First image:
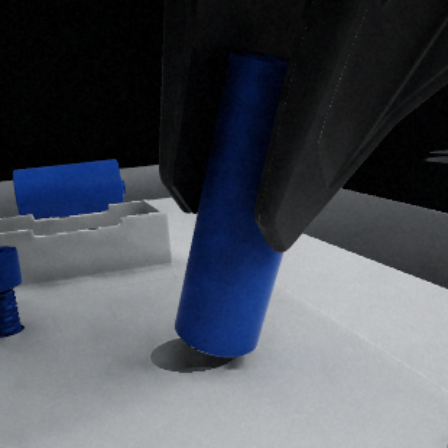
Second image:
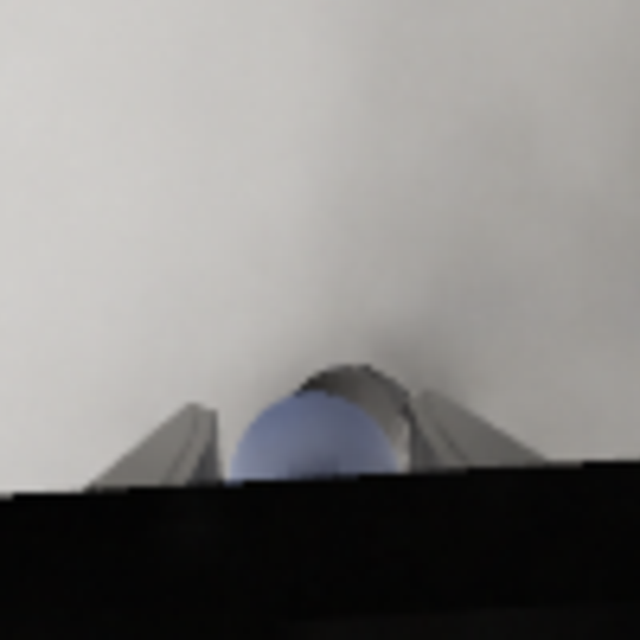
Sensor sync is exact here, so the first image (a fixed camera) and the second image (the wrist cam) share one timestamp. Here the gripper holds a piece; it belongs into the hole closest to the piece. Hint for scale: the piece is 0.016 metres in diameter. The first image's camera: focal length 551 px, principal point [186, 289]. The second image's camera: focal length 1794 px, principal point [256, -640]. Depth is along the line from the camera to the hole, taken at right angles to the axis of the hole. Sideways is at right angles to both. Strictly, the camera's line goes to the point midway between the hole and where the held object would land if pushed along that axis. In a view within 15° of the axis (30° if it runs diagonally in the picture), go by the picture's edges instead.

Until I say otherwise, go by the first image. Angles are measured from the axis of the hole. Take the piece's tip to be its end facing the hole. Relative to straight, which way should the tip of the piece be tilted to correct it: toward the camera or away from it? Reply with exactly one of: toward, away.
toward

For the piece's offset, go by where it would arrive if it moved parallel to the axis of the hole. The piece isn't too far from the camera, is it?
No, it isn't.

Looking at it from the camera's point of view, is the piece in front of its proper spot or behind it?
front

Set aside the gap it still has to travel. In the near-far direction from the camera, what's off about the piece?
It's too near the camera.

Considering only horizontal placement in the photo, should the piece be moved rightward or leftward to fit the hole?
It should be moved leftward.

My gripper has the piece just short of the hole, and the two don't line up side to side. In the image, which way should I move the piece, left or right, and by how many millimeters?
Left, 4.5 mm

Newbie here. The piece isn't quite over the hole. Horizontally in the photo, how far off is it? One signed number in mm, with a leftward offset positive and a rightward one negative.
-4.5 mm

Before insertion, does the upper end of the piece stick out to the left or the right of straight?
right

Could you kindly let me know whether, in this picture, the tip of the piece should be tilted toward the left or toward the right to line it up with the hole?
The tip should be tilted toward the right.

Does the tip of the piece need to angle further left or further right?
Further right
